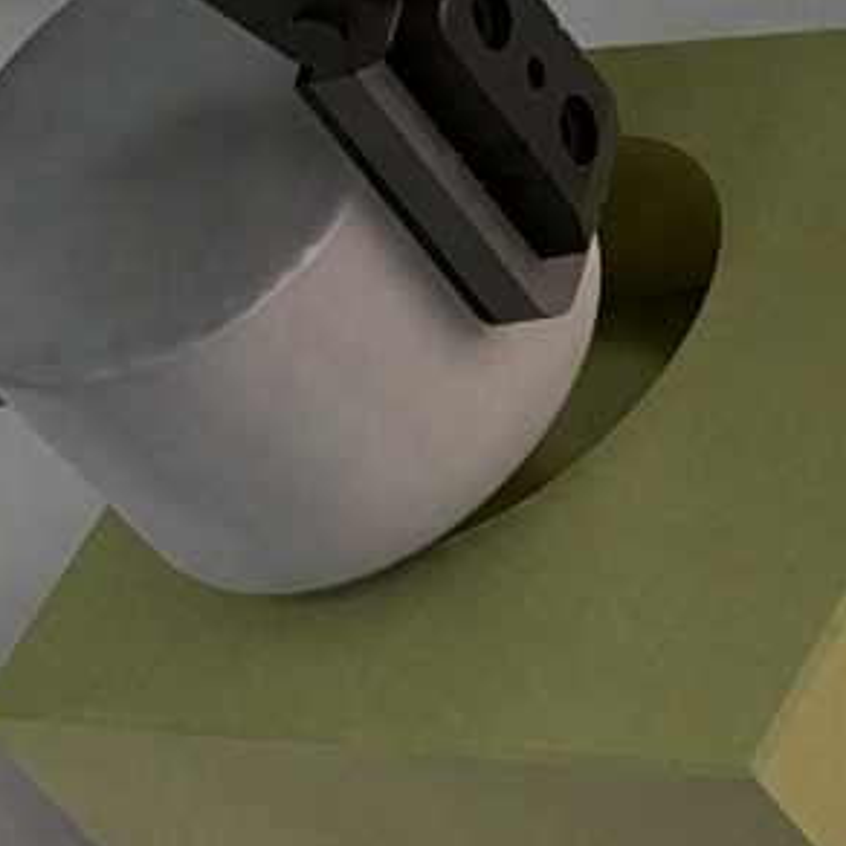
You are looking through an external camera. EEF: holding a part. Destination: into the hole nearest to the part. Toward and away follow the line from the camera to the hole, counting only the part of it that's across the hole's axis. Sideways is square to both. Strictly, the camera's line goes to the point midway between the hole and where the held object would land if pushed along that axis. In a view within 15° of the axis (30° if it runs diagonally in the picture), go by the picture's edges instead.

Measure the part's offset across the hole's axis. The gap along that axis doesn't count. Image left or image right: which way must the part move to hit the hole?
Image right

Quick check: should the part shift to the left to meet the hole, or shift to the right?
It should shift to the right.

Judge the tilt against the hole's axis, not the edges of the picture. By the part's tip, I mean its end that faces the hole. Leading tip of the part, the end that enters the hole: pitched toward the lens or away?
Away

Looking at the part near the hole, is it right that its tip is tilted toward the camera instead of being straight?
No
